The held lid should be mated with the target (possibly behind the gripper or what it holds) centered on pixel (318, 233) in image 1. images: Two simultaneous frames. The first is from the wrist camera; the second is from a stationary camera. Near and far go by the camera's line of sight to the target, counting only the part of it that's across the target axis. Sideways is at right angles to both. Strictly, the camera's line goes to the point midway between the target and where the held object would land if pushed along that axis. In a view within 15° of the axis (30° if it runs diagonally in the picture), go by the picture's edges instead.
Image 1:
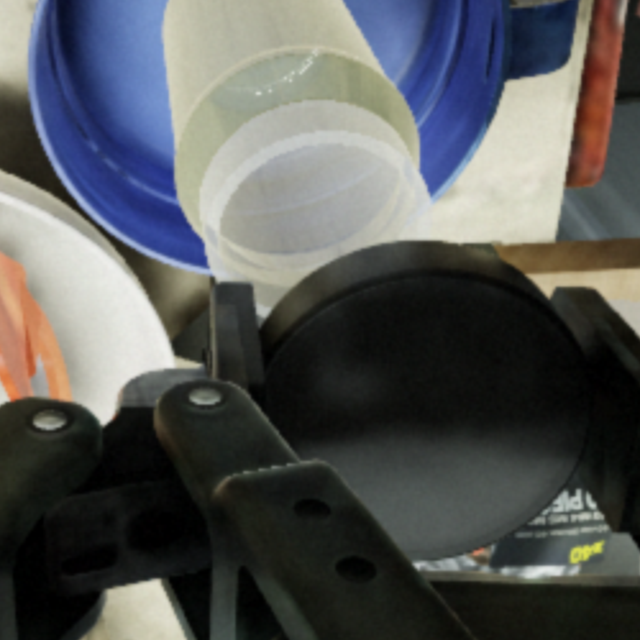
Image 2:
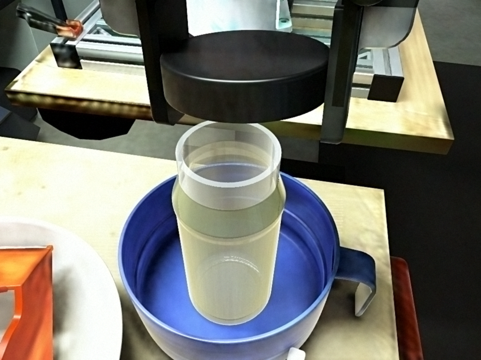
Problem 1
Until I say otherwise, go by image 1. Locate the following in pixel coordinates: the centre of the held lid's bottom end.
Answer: x=405, y=388

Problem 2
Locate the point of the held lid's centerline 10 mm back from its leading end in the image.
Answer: x=417, y=423

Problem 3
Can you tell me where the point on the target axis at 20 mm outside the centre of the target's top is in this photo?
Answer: x=339, y=299

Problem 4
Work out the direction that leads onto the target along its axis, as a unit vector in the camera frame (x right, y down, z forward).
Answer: [-0.04, -0.57, 0.82]

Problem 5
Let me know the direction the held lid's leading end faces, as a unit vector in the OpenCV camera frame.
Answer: [0.05, -0.41, 0.91]

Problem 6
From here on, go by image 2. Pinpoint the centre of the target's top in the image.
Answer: x=228, y=149

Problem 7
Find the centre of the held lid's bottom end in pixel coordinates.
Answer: x=246, y=88

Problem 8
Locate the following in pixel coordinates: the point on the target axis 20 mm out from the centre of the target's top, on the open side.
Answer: x=228, y=105

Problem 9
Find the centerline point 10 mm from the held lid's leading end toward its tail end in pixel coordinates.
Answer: x=246, y=55

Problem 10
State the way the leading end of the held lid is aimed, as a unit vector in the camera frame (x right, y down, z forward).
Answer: [0.02, 0.83, 0.56]

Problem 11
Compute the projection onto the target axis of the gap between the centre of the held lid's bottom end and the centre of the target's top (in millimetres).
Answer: 33.2 mm

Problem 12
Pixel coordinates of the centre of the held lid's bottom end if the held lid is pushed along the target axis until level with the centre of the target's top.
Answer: x=244, y=166

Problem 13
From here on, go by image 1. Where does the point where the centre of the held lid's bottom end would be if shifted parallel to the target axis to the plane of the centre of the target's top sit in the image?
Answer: x=360, y=268

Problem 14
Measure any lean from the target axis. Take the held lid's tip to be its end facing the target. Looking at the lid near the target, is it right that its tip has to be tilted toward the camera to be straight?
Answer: Yes

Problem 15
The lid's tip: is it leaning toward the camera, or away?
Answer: away

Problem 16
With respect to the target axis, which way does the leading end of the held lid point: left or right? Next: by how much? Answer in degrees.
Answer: right, 1°

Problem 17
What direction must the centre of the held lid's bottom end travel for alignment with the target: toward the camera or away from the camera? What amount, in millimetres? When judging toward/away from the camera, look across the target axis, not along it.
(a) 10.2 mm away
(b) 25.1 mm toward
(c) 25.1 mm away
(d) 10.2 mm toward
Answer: d

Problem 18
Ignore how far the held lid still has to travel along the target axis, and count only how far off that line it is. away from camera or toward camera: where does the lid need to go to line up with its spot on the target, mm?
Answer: toward camera, 10.2 mm
